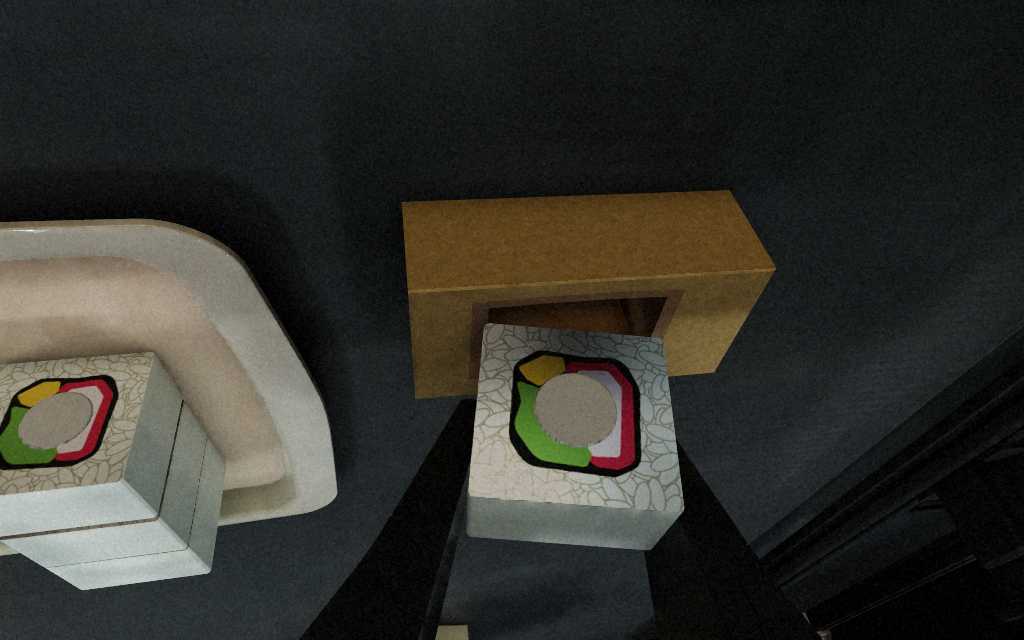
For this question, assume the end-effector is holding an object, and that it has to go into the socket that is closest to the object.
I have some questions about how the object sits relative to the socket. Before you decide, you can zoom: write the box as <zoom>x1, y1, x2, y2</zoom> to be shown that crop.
<zoom>310, 140, 740, 570</zoom>
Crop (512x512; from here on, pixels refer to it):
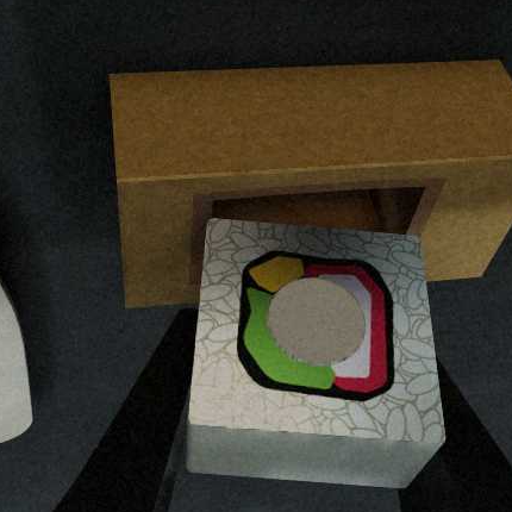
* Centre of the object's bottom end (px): (305, 260)
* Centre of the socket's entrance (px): (311, 234)
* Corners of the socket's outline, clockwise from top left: (213, 199), (426, 185), (393, 263), (206, 278)
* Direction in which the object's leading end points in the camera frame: [0.05, -0.79, 0.61]
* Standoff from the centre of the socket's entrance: 8.5 mm
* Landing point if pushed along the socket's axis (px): (296, 224)
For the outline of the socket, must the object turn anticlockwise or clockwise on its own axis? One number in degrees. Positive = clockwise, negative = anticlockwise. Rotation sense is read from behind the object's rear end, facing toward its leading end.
1
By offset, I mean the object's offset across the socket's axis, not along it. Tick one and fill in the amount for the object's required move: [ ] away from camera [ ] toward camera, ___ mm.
Away from camera, 4.3 mm
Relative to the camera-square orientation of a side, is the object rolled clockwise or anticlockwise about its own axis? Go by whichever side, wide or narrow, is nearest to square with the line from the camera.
Clockwise
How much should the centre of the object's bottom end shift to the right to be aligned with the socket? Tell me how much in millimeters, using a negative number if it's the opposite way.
2.4
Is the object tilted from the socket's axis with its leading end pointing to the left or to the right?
Right
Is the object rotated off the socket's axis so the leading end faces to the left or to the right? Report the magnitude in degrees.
12° right
